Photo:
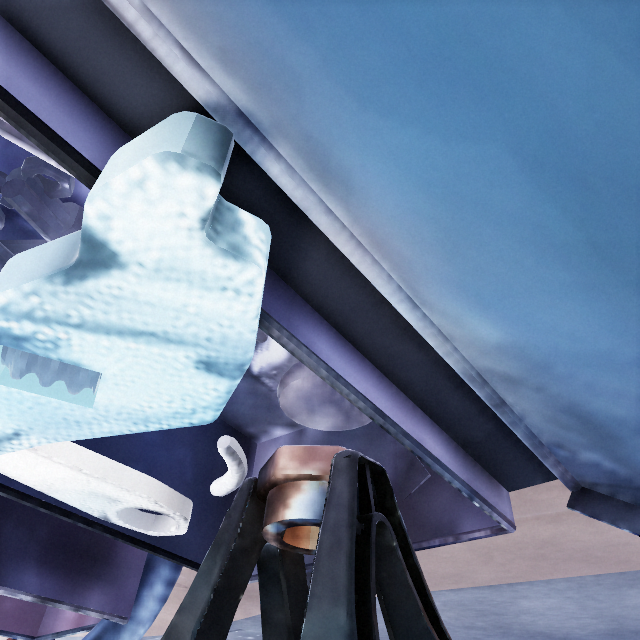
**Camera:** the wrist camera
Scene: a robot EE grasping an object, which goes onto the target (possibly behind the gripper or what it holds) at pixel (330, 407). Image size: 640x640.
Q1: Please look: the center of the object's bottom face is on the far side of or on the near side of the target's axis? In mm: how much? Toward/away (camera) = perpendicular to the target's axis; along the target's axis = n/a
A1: Near side, 13.2 mm
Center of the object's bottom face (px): (317, 469)
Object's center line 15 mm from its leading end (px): (312, 533)
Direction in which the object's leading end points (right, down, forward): [0.07, -0.74, 0.67]
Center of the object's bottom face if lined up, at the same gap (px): (325, 493)
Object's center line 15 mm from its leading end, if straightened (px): (313, 533)
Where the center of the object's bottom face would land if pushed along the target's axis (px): (323, 380)
